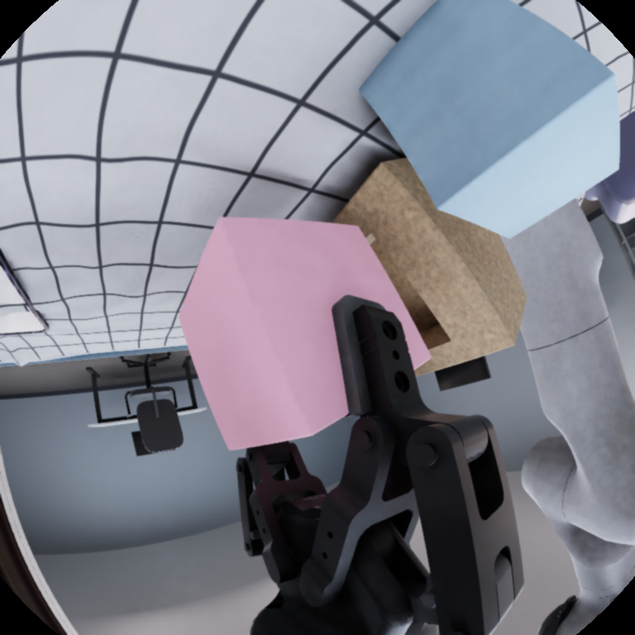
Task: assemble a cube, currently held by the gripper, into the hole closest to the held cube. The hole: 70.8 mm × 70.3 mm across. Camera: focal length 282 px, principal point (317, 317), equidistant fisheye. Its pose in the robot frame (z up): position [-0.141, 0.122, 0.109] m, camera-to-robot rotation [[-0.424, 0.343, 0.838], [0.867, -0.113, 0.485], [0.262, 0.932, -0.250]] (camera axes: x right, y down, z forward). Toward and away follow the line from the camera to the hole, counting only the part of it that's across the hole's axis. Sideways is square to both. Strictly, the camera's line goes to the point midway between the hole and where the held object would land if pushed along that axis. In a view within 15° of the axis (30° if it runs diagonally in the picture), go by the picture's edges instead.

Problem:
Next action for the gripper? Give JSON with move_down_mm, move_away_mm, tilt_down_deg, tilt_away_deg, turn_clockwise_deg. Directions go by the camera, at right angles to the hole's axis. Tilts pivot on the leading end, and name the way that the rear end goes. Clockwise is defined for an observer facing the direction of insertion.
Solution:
{"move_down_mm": 6.3, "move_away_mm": 9.2, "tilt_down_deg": 16, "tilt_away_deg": 14, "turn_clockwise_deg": 2}
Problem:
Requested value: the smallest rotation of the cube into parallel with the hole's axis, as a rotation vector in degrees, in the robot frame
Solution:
[-17, 5, 11]
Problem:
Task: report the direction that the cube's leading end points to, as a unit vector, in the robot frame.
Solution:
[0.21, 0.97, -0.14]
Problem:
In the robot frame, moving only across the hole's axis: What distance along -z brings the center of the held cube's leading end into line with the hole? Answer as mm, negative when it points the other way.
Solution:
-6.5
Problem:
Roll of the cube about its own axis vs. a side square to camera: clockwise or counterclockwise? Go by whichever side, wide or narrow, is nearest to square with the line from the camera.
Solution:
Counterclockwise
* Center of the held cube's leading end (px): (346, 321)
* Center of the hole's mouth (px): (374, 312)
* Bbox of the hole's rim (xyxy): [313, 232, 451, 368]
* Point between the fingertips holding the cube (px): (303, 346)
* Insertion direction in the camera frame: [0.66, -0.51, 0.55]
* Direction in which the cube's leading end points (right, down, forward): [0.72, -0.17, 0.68]
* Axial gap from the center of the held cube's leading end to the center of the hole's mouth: 27.5 mm
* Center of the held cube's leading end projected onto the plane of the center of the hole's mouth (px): (374, 296)
